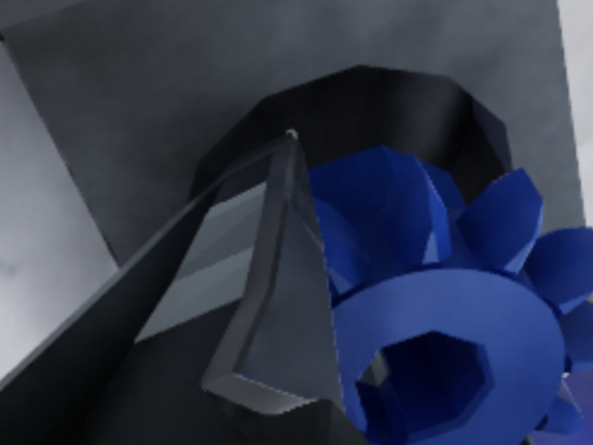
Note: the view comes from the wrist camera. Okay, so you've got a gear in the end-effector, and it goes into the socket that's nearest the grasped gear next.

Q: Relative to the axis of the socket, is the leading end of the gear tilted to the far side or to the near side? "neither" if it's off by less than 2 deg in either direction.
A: far side

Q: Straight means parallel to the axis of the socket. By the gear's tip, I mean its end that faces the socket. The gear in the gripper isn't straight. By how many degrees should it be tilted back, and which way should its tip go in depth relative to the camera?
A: 5°, tip toward the camera

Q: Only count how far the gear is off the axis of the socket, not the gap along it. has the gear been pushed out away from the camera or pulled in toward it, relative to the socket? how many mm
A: pushed out away from the camera, 2.5 mm

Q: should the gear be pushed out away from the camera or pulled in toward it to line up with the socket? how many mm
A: pulled in toward the camera, 2.5 mm

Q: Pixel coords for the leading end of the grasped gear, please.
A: (364, 234)

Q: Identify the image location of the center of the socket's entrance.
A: (352, 212)

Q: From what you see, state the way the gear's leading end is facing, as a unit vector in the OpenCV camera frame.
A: [-0.20, -0.54, 0.82]

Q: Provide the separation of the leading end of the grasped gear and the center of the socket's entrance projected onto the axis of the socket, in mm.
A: 2.0 mm

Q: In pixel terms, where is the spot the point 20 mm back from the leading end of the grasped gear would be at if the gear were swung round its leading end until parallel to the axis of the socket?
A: (406, 340)

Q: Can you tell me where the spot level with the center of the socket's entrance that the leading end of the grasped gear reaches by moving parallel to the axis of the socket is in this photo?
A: (360, 224)

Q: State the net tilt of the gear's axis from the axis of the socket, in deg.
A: 5 deg
